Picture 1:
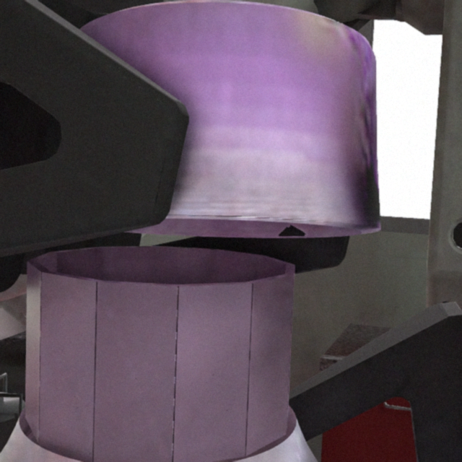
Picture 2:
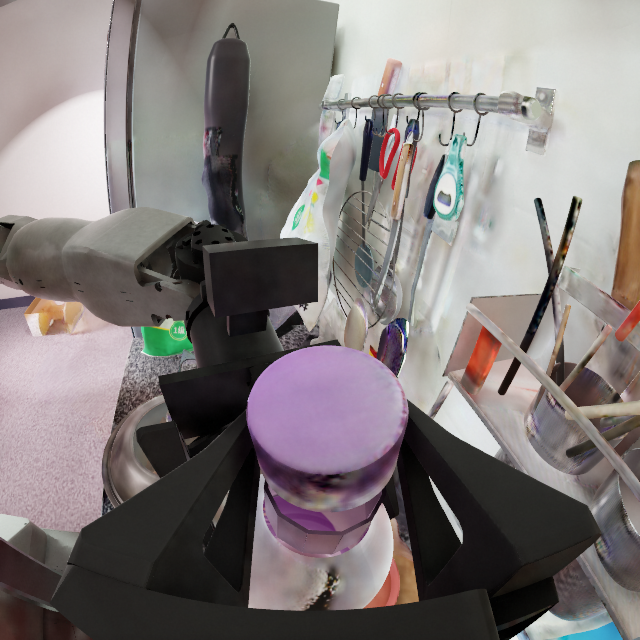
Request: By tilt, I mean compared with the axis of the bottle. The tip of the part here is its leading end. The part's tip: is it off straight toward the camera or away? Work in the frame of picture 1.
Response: Toward, by 9.3°.

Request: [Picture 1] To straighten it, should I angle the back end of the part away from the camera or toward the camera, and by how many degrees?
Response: Toward the camera, 9.3 degrees

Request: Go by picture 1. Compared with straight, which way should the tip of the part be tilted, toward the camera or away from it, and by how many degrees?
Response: Away from the camera, 9.3°

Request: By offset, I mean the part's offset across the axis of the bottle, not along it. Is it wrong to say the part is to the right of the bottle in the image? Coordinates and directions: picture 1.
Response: No

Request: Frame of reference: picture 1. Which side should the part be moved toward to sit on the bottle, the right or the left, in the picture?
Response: left

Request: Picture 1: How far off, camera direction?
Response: 5.8 mm too close to the camera.
